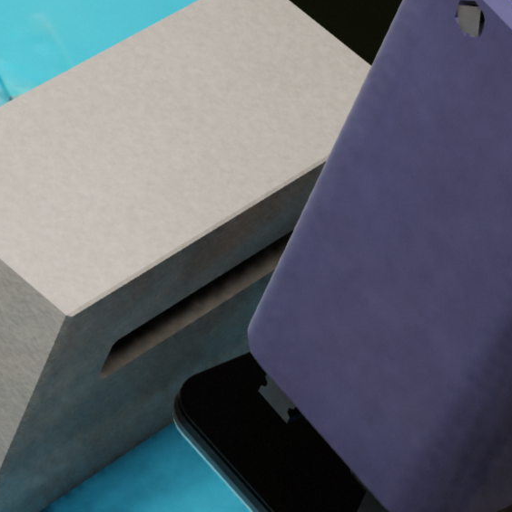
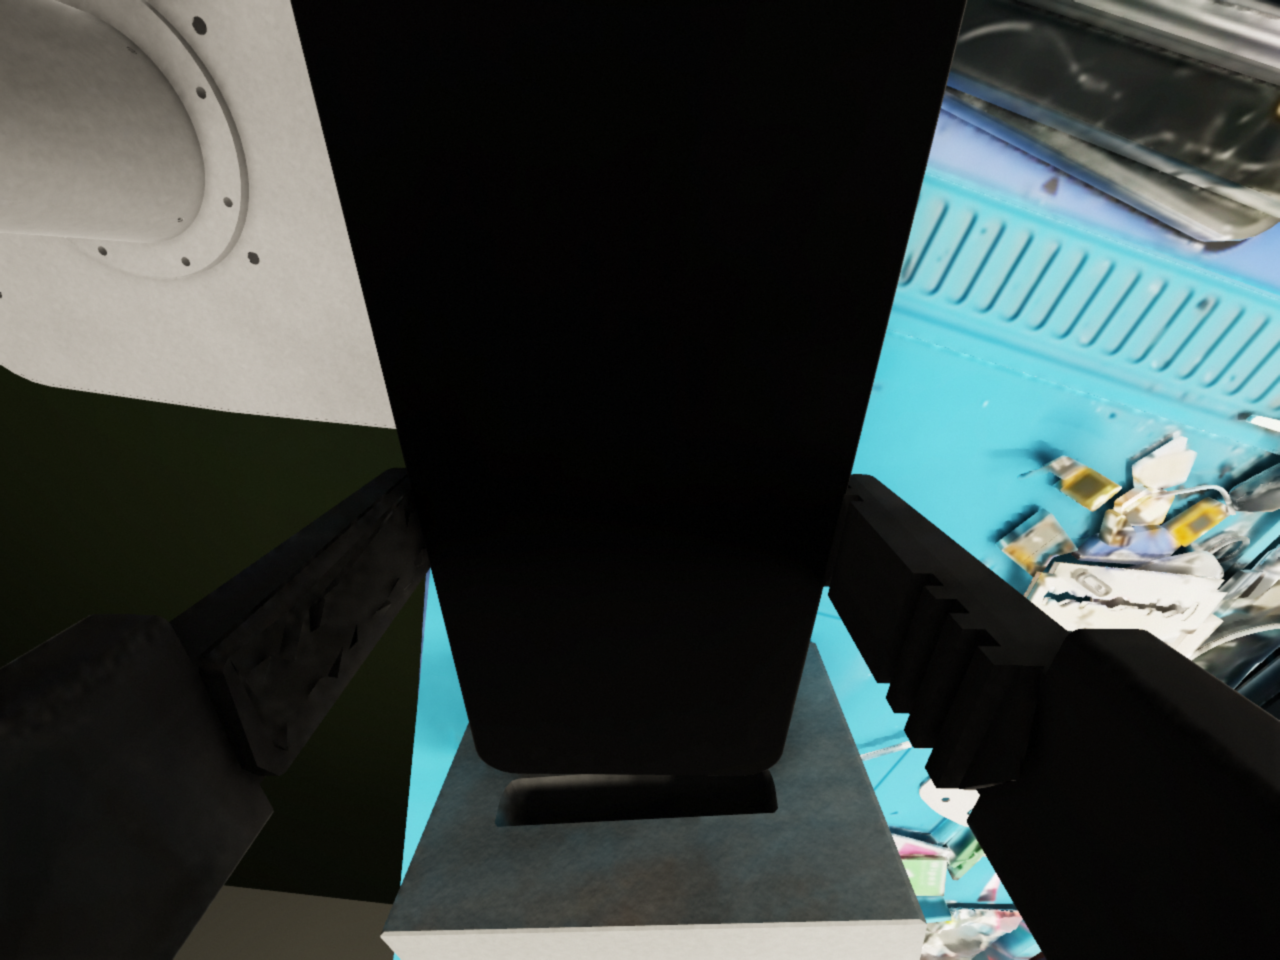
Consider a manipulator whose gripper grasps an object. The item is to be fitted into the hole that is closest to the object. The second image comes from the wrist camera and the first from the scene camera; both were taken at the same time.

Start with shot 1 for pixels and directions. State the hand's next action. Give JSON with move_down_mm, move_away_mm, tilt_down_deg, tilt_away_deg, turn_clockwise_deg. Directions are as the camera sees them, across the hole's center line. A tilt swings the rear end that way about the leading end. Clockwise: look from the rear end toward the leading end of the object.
{"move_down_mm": 0.7, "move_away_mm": 4.5, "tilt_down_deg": -7, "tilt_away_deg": 8, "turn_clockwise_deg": 2}
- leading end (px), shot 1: x=283, y=344
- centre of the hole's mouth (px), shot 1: x=215, y=292
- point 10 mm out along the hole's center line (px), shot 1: x=256, y=326
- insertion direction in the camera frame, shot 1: [-0.73, -0.61, 0.30]
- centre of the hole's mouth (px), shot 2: x=632, y=794
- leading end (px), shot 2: x=629, y=763
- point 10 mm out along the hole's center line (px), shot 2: x=624, y=768
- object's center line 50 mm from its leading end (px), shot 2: x=629, y=574
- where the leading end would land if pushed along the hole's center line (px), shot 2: x=643, y=810
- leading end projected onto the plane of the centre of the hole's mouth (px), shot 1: x=213, y=285
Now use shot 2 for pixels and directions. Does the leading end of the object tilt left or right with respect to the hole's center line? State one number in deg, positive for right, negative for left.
-10
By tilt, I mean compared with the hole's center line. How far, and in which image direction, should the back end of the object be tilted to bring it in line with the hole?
10° to the left
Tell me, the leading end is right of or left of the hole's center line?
right
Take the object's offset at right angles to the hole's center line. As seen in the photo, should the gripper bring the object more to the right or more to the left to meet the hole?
It should bring it more to the left.
